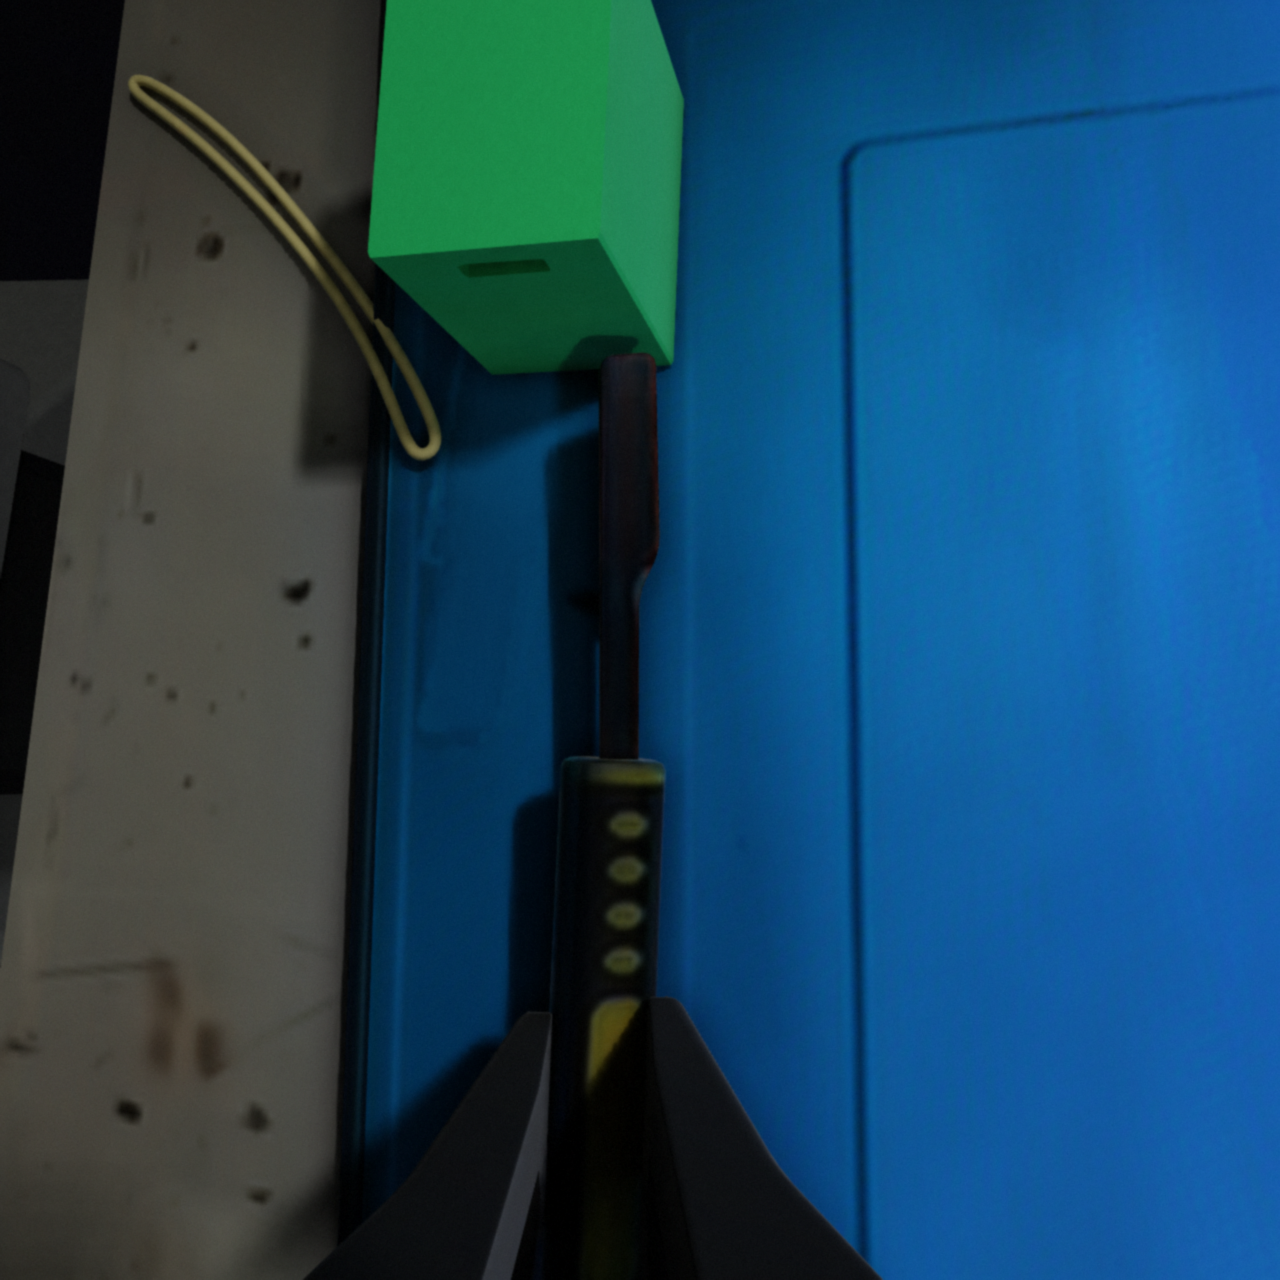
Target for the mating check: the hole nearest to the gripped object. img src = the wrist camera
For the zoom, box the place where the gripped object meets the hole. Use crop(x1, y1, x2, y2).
crop(340, 150, 840, 650)
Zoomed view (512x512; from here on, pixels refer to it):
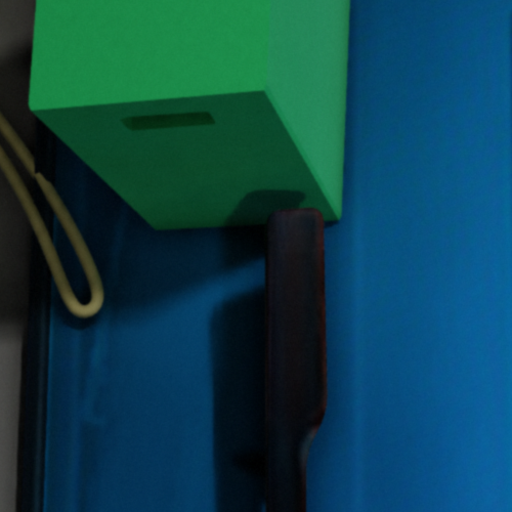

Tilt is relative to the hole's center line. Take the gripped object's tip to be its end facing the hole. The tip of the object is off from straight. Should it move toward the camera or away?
away

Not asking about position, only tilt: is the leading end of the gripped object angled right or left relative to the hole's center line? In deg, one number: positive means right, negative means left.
-1

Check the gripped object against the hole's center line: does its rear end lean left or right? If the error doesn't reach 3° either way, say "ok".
ok

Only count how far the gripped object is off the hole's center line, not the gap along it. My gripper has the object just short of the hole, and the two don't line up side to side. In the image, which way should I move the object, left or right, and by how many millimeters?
Left, 13 mm

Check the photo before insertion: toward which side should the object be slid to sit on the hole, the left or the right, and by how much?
The left, 13 mm

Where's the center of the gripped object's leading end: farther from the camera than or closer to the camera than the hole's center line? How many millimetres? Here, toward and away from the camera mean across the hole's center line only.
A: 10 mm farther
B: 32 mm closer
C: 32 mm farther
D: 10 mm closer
A

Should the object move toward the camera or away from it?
toward

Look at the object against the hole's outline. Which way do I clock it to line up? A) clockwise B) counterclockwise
B

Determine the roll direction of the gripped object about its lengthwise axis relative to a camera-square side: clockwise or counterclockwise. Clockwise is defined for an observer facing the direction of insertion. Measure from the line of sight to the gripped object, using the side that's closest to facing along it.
Clockwise
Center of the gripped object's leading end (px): [296, 206]
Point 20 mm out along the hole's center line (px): [155, 322]
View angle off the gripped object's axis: 71°
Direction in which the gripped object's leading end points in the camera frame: [0.04, -1.00, 0.06]
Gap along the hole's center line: 4 mm
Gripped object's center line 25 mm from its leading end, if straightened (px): [286, 437]
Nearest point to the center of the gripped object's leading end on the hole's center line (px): [165, 155]
